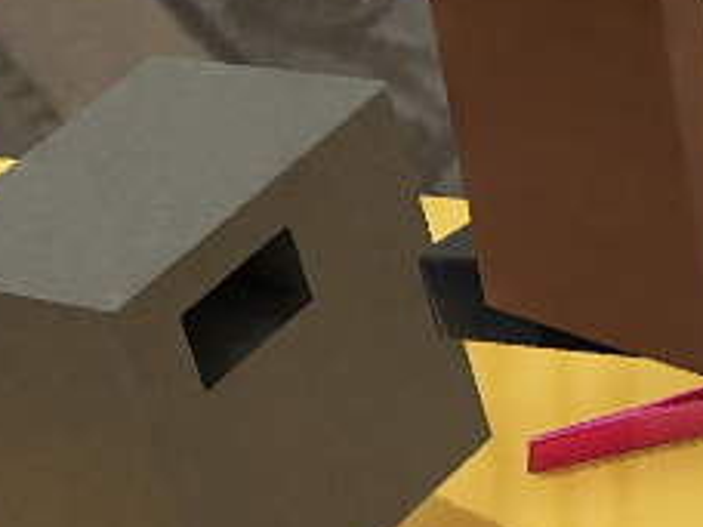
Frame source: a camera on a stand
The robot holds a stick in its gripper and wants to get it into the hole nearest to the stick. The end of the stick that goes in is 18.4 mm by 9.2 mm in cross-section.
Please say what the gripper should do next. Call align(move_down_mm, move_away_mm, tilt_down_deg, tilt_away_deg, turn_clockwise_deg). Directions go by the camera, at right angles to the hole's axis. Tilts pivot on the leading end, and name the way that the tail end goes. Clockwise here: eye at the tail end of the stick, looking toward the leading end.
align(9.0, 0.1, 3, 4, -7)

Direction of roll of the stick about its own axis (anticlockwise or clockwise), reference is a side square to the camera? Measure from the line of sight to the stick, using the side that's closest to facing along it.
Anticlockwise
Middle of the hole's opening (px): [247, 307]
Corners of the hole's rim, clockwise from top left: [179, 316], [288, 223], [313, 299], [205, 393]
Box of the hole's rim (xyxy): [179, 223, 313, 393]
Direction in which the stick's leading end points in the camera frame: [-0.64, -0.03, 0.76]
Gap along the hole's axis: 30.1 mm
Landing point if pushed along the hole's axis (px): [260, 225]
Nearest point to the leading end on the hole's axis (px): [467, 346]
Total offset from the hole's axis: 9.0 mm
